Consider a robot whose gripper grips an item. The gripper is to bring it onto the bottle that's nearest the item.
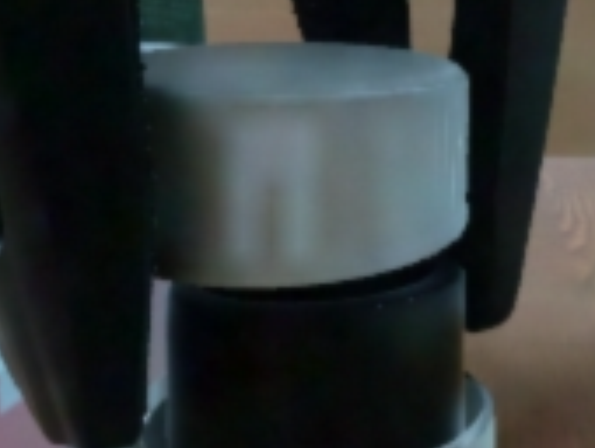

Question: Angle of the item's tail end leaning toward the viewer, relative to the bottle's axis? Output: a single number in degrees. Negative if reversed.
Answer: 8.0
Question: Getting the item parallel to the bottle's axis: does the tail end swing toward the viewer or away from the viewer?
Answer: Away
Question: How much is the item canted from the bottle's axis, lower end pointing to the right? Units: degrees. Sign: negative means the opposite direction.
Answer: -0.3
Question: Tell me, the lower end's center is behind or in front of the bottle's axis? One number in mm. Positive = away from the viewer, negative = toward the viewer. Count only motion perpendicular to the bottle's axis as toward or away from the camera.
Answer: 1.1
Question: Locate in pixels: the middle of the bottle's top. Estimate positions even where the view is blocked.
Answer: [321, 269]
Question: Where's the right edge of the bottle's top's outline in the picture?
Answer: [463, 260]
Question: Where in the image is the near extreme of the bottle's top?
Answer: [324, 311]
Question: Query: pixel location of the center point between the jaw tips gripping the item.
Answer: [303, 379]
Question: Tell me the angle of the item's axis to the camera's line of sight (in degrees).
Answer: 71.5°
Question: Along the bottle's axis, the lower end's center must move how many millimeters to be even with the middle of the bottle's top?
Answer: 4.4 mm
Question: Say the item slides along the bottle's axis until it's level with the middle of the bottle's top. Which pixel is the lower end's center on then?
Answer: [291, 268]
